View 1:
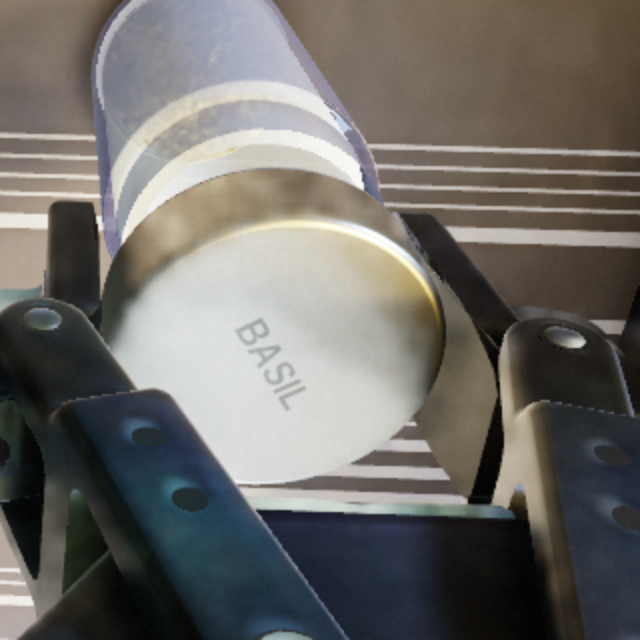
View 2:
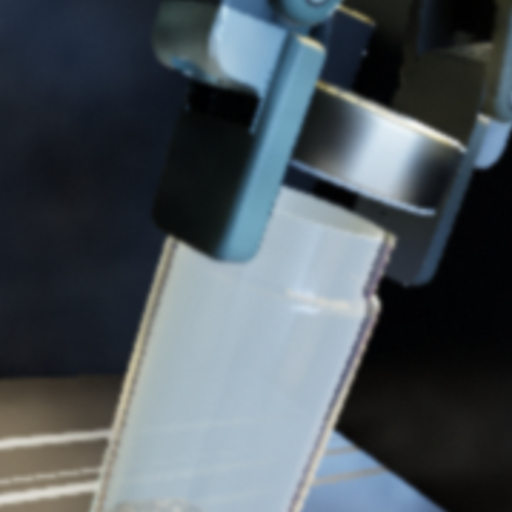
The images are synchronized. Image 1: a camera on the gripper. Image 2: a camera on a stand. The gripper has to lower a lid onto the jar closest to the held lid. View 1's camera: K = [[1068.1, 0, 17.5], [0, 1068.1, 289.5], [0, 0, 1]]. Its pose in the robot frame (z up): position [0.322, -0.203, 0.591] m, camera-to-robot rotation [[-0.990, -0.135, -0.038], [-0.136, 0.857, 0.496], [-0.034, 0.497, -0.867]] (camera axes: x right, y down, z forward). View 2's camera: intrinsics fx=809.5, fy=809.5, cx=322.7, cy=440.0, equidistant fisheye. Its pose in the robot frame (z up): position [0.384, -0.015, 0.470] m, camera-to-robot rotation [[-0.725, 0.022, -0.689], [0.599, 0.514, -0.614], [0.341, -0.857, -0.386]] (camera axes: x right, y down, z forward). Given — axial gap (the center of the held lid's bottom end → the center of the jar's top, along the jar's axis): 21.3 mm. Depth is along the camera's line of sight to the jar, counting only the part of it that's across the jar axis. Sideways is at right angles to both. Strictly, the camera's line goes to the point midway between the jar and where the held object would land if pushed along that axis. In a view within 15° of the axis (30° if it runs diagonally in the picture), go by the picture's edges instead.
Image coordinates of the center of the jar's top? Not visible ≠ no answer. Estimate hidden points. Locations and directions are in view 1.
[241, 218]

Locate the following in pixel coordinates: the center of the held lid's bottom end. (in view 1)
[257, 305]

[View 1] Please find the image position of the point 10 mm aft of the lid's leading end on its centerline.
[269, 347]

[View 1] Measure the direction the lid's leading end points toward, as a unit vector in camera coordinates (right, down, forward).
[0.02, -0.55, 0.83]

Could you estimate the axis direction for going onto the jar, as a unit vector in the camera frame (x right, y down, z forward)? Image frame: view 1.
[0.03, -0.50, 0.87]

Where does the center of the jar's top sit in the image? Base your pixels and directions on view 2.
[278, 260]

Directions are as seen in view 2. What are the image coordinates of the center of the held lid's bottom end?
[326, 163]

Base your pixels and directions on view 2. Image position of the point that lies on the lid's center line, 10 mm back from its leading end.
[347, 115]

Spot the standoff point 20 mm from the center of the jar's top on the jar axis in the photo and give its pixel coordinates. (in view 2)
[313, 164]

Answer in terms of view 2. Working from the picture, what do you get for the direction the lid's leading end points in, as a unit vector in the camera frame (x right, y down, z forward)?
[-0.39, 0.82, 0.41]

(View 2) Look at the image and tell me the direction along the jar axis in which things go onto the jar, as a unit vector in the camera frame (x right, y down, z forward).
[-0.34, 0.86, 0.39]

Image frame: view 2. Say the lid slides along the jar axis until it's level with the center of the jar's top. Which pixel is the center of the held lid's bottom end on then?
[288, 267]

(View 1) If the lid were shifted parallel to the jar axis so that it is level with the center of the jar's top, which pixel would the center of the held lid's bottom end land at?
[235, 237]

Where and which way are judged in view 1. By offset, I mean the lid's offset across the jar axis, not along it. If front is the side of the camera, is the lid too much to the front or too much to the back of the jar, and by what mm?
Too much to the back, 3.0 mm.

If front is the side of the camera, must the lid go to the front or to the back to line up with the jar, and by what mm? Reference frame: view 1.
To the front, 3.0 mm.

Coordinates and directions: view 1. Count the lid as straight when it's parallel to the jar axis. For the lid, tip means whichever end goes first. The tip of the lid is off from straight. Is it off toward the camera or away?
toward

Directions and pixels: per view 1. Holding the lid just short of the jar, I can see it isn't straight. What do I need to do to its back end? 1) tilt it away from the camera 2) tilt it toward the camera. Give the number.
2

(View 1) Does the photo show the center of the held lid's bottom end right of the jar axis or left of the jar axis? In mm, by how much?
1.8 mm left
